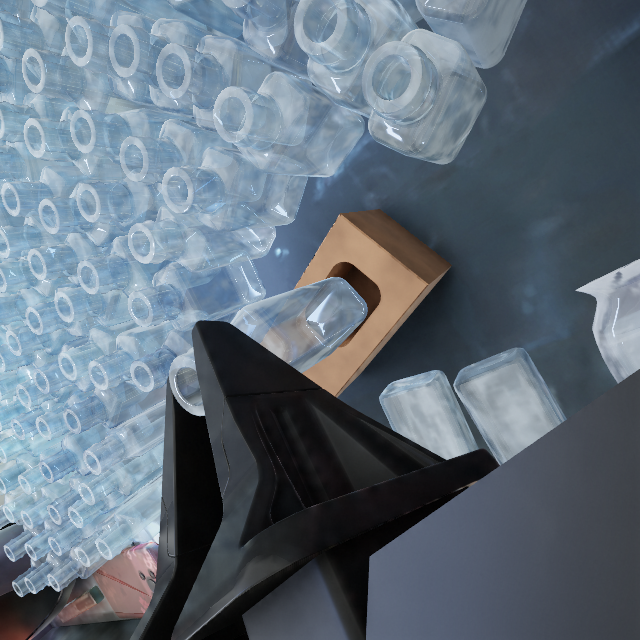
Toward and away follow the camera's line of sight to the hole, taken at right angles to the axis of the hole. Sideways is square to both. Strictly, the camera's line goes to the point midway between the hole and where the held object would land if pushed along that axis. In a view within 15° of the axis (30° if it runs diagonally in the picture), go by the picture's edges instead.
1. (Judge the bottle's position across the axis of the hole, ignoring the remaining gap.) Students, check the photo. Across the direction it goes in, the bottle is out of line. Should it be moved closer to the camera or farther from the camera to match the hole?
Closer
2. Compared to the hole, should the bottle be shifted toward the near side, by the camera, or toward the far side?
Toward the near side, 4.4 mm.
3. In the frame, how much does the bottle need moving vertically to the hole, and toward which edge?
1.9 mm, toward the top edge
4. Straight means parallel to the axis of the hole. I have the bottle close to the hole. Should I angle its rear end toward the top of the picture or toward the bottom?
Bottom
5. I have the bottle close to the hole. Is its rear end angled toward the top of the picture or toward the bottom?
Top
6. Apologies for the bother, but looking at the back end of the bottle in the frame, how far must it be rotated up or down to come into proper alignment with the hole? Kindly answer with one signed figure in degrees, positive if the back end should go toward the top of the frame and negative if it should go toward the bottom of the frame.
-2°
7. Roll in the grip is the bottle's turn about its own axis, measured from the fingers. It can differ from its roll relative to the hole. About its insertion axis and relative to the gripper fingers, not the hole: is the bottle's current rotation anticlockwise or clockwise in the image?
clockwise
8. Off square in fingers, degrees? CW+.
+4°
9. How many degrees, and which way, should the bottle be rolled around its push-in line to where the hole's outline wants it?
6° counterclockwise.
